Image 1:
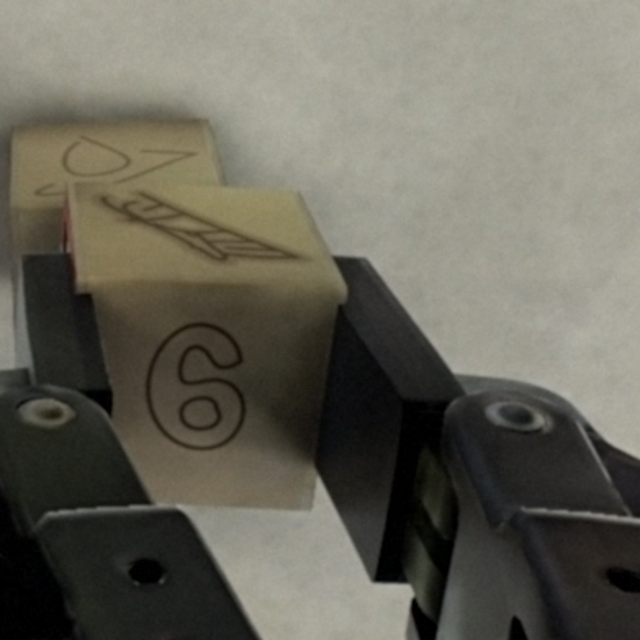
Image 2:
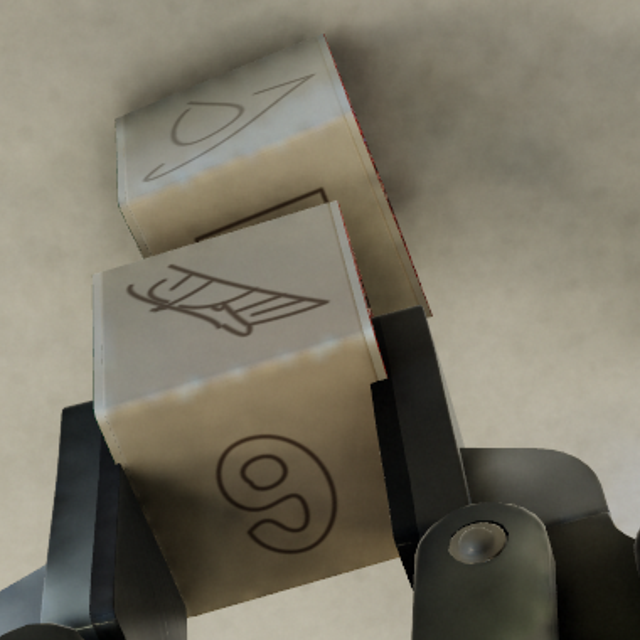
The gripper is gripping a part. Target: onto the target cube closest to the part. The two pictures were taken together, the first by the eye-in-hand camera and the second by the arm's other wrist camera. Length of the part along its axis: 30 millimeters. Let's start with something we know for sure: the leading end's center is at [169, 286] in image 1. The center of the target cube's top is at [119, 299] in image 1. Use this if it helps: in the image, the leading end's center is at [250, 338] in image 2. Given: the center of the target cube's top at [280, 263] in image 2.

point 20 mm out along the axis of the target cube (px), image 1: [128, 378]
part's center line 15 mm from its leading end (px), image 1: [182, 339]
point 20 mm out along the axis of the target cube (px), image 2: [296, 340]
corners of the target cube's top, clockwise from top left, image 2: [116, 204], [353, 109], [434, 319], [213, 405]
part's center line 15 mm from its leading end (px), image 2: [261, 407]
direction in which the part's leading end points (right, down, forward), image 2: [-0.10, -0.54, 0.83]
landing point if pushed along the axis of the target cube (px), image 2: [247, 317]
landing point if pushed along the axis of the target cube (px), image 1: [166, 266]

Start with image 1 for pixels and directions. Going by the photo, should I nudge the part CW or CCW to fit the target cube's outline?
Nudge it 5° CCW.

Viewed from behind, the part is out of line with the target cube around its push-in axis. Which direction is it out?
Clockwise

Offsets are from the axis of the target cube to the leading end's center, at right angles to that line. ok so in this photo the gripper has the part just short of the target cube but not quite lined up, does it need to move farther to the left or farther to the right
farther to the left

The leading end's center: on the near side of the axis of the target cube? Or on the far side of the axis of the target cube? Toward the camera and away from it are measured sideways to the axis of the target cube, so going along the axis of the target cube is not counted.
near side

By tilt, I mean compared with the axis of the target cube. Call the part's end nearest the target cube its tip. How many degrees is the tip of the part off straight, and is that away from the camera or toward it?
3°, away from the camera

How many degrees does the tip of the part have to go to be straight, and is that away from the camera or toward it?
3°, toward the camera

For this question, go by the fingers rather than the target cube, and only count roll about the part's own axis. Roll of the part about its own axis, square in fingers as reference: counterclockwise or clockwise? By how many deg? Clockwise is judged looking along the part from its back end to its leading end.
1° clockwise
